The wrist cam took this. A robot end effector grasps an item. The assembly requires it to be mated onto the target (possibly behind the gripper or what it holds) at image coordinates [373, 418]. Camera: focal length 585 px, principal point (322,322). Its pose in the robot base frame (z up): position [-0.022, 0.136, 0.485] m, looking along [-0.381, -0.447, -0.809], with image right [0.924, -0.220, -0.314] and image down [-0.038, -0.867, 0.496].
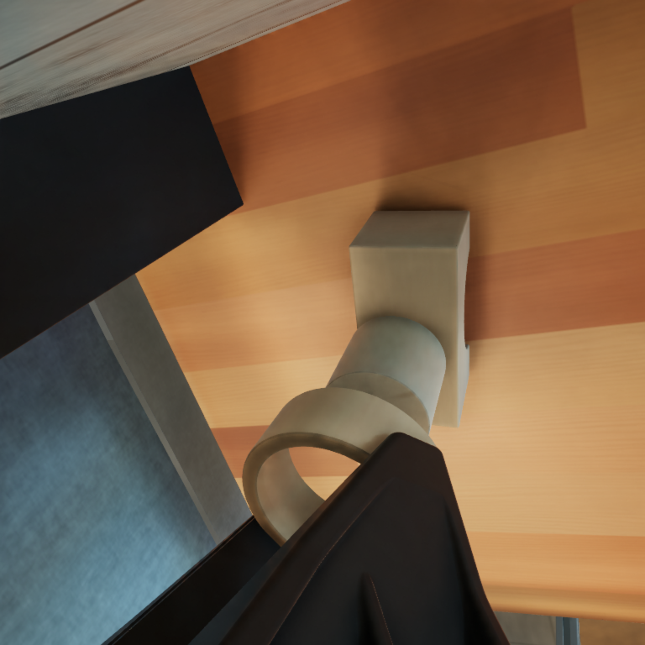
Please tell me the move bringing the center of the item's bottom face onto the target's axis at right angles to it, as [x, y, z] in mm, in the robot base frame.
[-2.7, -5.0, 0.0]
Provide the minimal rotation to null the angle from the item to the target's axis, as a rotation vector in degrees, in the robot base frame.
[1, 4, 0]
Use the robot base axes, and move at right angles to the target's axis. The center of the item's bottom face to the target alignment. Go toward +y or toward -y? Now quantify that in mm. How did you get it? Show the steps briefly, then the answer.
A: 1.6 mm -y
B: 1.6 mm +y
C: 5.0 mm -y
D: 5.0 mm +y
Move to the right ≈ -0.1 mm, along [0.89, -0.45, 0.00]
Move away from the viewer ≈ 5.7 mm, along [-0.45, -0.89, 0.00]
y: -0.1 × -0.45 + 5.7 × -0.89 = -5.0 mm
Answer: C
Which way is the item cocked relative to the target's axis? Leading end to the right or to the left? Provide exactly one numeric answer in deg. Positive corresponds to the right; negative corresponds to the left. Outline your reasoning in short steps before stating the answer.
Leading end at (356,462)
10 mm back along its center line: (339,495)
If it were straight, that would be at (343,496)
The difference has a component of 3.9 px to the left
At about 4.94 px/mm, that's 3.9 / 4.94 = 0.8 mm
Its tail end leans asin(0.8 / 10) = 5° that way, so its leading end points to the right
Answer: +5
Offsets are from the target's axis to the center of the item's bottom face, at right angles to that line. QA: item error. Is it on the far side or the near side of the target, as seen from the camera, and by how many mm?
Near side, 5.7 mm
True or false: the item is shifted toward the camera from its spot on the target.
True
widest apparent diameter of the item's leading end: 187 px
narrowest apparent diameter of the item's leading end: 127 px
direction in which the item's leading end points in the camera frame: [0.39, -0.48, 0.79]
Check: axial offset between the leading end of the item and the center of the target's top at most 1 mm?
no
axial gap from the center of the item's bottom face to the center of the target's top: 21.6 mm
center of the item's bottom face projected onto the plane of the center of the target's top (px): (379,402)
